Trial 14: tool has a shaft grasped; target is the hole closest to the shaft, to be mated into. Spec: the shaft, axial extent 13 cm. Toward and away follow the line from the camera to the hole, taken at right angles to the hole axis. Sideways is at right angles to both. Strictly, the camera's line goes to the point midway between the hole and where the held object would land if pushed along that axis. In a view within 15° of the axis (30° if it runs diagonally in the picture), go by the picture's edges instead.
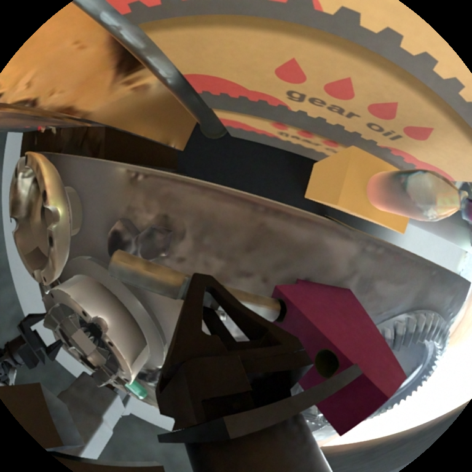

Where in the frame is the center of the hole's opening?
(279, 310)
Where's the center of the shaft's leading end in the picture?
(274, 310)
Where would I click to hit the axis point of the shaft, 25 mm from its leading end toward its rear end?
(248, 305)
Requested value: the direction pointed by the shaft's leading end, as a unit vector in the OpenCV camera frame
[0.89, 0.34, 0.30]
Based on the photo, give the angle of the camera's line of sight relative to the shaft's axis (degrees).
55
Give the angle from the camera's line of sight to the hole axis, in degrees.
54
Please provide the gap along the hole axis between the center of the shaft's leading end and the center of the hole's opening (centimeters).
0.36
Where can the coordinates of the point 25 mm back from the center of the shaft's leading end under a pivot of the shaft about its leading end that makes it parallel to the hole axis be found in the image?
(247, 313)
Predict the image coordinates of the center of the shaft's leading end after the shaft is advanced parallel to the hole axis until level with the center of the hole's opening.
(277, 310)
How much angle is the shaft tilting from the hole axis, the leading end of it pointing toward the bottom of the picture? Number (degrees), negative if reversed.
15
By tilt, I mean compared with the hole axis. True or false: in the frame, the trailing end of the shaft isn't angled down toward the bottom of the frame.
True
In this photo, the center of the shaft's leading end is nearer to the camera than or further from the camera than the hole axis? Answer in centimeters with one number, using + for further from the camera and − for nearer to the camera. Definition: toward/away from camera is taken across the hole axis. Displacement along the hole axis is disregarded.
0.20
